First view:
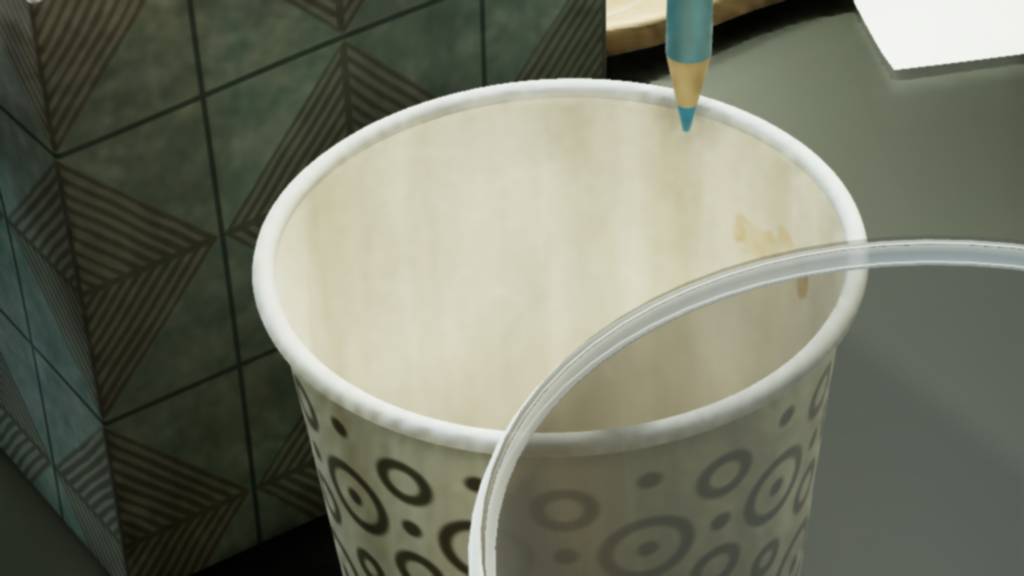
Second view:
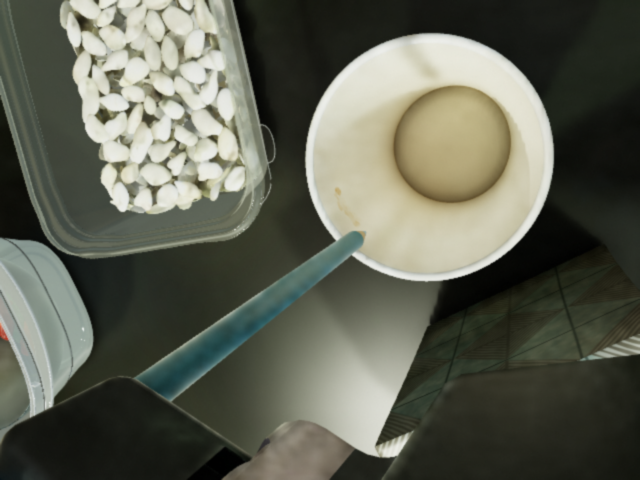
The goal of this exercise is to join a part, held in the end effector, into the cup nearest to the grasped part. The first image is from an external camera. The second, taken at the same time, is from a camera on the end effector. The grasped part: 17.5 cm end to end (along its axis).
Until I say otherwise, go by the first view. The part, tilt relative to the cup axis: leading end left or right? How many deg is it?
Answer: left, 1°

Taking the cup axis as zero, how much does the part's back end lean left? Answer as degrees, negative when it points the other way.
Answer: -1

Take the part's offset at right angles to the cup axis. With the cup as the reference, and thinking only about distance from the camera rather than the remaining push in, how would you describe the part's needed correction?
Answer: Closer to the camera

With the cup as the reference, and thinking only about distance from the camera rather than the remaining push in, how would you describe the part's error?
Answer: Further from the camera than the target

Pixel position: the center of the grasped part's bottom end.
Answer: [686, 131]

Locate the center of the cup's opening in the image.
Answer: [559, 244]

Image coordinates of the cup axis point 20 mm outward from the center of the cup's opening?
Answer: [555, 131]

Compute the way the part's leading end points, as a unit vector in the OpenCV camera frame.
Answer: [0.01, 0.80, 0.60]

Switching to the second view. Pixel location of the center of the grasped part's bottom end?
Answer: [365, 232]

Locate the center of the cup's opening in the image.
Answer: [420, 163]

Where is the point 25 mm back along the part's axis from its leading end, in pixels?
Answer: [345, 246]

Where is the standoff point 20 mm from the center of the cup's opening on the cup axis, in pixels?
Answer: [411, 168]

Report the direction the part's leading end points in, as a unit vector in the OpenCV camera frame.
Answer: [0.34, -0.21, 0.92]

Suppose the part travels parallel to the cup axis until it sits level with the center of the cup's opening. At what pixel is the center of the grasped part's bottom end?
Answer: [365, 231]

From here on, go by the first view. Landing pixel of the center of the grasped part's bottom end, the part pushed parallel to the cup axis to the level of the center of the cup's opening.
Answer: [686, 135]
